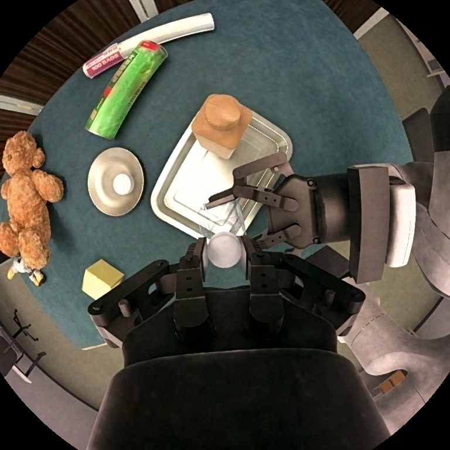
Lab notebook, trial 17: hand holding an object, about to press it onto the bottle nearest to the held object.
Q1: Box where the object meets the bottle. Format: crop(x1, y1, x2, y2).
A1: crop(190, 210, 290, 310)
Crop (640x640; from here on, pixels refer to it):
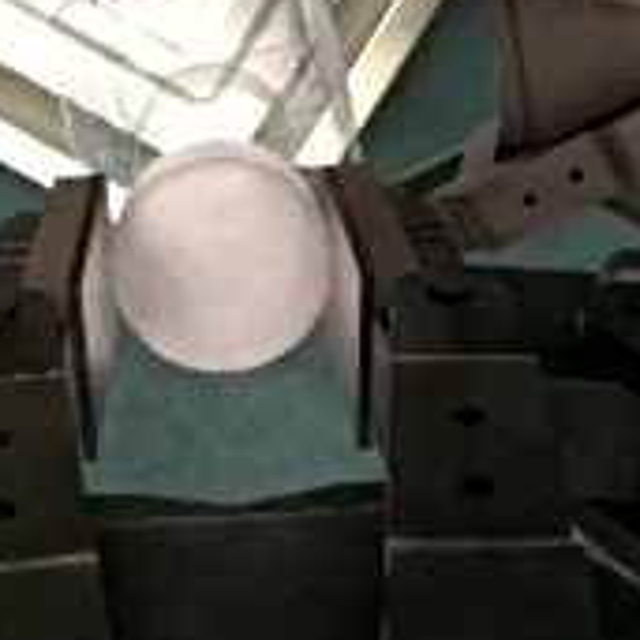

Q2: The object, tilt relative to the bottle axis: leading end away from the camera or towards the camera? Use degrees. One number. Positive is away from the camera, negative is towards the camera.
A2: 8

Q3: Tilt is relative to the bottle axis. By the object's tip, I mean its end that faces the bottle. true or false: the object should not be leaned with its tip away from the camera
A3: true

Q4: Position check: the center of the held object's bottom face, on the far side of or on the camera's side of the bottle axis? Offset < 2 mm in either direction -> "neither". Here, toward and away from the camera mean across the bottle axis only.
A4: far side

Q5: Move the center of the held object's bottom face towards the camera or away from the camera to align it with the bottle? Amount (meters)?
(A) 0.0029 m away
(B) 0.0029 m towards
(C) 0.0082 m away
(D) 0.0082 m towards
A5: D
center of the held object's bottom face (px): (219, 240)
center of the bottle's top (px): (212, 132)
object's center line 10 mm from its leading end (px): (220, 258)
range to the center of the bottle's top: 18.8 cm
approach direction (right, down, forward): [-0.04, -0.26, 0.97]
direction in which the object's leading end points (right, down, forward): [-0.03, -0.12, 0.99]
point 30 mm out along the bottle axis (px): (218, 195)
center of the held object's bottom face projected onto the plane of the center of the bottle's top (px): (213, 180)
